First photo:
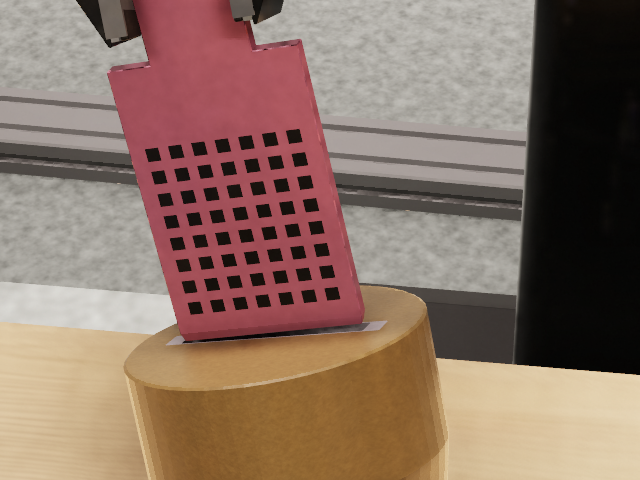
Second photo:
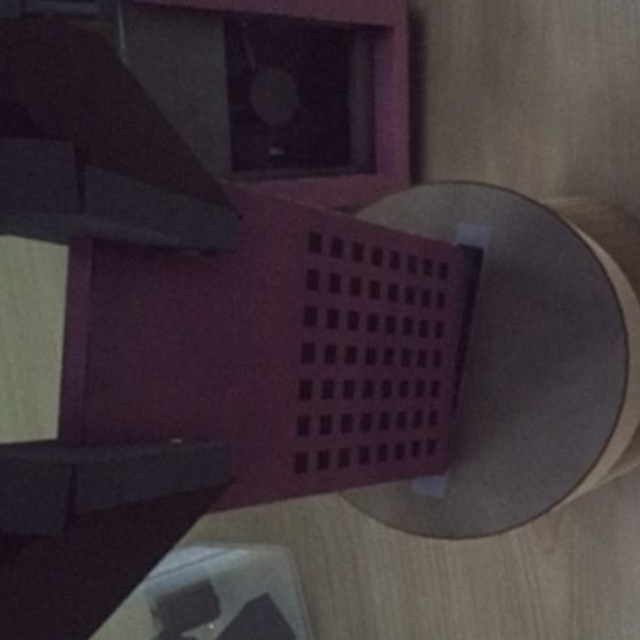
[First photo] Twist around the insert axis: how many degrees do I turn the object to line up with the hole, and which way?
6°, clockwise

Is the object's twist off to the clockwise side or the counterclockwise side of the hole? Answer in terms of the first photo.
counterclockwise

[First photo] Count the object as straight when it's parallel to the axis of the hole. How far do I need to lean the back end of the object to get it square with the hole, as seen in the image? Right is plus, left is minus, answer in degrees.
3°

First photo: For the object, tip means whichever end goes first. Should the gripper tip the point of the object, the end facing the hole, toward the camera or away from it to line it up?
Toward the camera
